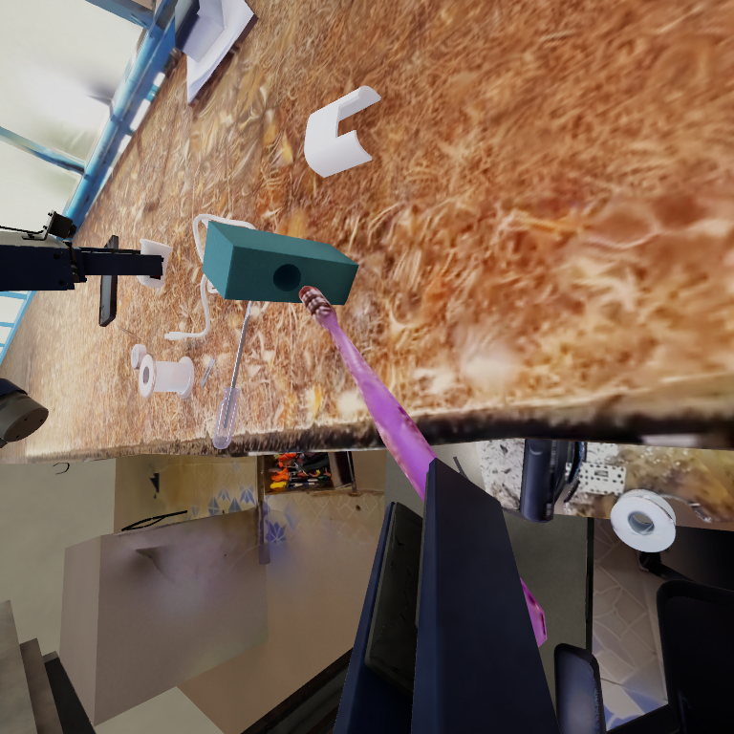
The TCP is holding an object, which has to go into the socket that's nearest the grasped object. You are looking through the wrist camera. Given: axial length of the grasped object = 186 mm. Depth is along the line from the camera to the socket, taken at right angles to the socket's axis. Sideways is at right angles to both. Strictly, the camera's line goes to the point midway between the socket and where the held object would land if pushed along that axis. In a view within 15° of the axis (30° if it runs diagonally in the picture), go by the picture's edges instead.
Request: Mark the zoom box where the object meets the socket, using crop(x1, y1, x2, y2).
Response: crop(250, 250, 390, 390)
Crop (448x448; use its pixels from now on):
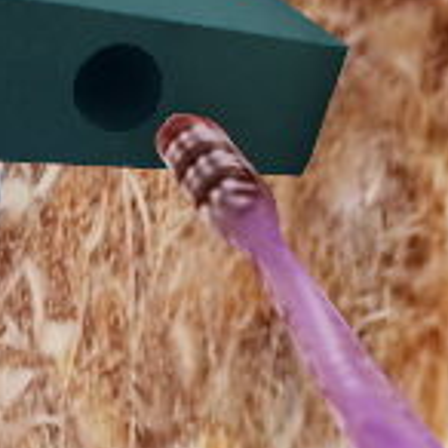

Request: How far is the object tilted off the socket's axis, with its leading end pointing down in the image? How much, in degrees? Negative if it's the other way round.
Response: -9

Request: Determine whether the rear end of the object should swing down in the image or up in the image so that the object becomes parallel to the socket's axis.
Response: Up

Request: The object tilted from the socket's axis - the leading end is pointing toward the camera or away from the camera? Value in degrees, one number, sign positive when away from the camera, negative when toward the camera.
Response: 3

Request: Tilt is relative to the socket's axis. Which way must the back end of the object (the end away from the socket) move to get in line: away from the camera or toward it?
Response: Away from the camera

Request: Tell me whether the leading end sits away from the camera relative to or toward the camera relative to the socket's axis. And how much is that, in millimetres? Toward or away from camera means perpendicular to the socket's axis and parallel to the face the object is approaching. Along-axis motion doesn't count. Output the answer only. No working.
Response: 4 mm away

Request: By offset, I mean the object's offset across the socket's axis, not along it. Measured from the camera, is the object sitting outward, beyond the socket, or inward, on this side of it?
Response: Outward

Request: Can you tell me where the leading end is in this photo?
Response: (182, 128)

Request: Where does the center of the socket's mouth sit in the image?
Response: (119, 90)

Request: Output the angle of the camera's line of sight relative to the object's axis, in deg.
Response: 38

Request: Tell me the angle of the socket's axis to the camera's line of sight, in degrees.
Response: 37

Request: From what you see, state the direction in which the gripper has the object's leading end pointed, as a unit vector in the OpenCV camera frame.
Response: [-0.46, -0.66, 0.60]

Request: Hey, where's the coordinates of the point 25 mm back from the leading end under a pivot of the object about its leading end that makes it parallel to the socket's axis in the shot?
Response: (253, 193)

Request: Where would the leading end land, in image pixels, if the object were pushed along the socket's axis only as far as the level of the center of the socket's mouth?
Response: (139, 90)
